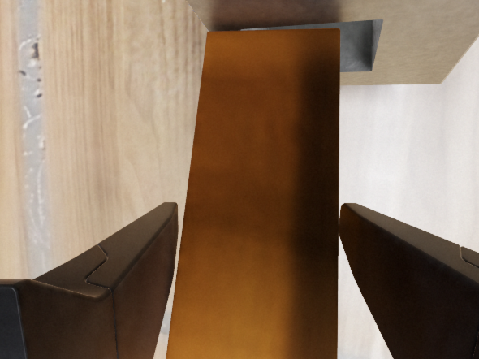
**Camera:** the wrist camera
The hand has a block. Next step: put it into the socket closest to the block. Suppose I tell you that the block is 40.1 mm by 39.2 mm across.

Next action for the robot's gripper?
Swing the block's rear end 5 deg to the far side, pivoting on its leading end. Turn it 6 deg counterclockwise, as seen from its rear end. Move the block 12.8 mm right. Then slide it straight in.

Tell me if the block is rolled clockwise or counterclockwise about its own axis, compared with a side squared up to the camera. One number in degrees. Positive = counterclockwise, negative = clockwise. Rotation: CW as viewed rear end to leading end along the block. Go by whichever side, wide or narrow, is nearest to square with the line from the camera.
5

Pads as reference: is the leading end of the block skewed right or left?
Right

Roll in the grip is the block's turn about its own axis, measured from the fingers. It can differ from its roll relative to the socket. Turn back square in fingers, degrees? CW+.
+12°

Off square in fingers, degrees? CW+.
-12°

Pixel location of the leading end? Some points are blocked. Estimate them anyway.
[274, 59]

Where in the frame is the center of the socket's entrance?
[312, 52]

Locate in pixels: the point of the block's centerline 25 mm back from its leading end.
[270, 126]

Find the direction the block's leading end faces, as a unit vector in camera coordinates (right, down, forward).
[0.11, -0.95, 0.28]

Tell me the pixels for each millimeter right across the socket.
3.0

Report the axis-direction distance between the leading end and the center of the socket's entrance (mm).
2.9

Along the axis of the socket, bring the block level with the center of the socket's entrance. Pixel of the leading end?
[274, 51]

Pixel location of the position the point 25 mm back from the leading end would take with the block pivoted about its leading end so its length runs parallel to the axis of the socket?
[270, 128]
